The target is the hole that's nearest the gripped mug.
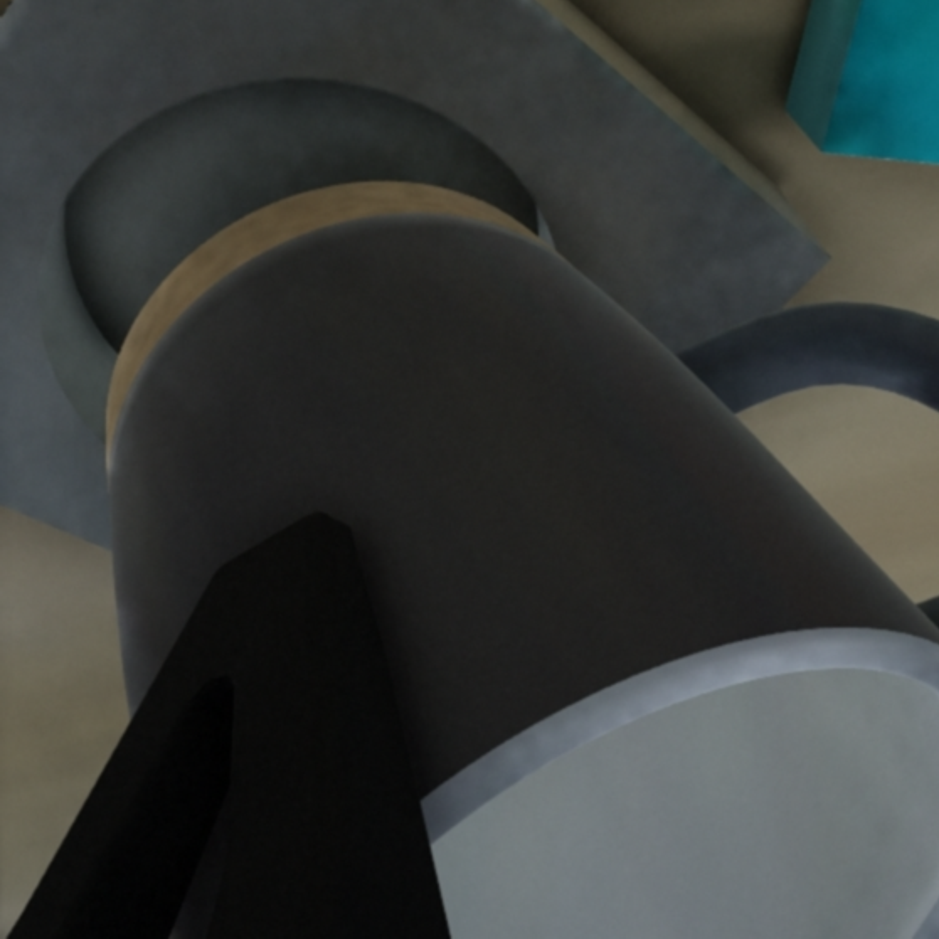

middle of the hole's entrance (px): (315,326)
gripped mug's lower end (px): (366,407)
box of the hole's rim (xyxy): [38, 79, 562, 521]
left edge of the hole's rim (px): (37,333)
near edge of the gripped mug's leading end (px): (354,176)
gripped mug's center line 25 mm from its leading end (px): (410,499)
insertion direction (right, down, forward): [-0.23, -0.60, 0.77]
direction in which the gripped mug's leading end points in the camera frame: [-0.42, -0.54, 0.73]
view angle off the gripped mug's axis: 34 degrees
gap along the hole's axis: 11.6 mm
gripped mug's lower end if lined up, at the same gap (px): (316,366)
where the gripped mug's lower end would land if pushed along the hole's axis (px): (362,367)
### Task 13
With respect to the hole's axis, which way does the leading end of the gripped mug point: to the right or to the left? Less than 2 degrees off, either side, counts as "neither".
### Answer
left
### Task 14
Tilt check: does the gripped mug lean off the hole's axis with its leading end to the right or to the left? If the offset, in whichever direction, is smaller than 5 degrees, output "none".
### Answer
left
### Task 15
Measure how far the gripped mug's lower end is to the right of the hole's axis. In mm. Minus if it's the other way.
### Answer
7.0
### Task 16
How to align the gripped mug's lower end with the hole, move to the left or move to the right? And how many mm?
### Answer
7.0 mm left
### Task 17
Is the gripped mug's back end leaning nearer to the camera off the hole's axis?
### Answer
yes
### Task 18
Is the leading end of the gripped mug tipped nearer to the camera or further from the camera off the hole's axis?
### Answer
further
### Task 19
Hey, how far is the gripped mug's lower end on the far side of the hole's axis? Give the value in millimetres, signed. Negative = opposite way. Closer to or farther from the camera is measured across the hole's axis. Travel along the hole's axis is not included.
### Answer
7.8
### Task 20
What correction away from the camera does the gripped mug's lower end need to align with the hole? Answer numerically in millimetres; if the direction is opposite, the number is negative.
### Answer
-7.8
